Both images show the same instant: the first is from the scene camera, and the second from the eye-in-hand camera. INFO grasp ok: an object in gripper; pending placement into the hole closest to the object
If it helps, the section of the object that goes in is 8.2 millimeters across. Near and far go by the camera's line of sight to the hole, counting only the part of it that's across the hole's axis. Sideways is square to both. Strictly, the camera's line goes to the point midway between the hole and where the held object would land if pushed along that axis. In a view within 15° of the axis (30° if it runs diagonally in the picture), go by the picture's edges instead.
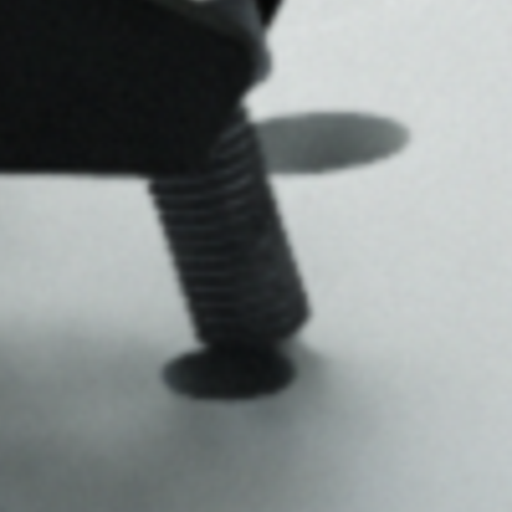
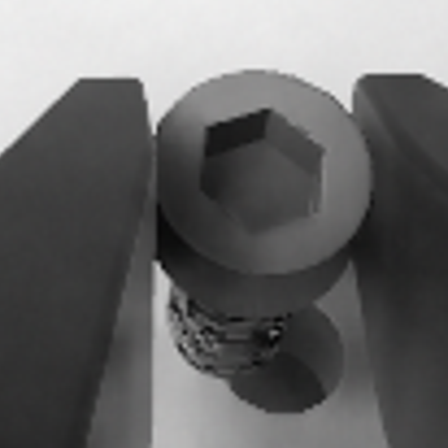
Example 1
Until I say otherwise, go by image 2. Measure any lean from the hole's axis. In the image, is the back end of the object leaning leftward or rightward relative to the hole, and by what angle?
Rightward, 2°
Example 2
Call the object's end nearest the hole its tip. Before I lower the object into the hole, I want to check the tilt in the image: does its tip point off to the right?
No
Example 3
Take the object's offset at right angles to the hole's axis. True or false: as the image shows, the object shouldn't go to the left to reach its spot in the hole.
True
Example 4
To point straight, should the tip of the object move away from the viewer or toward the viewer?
toward
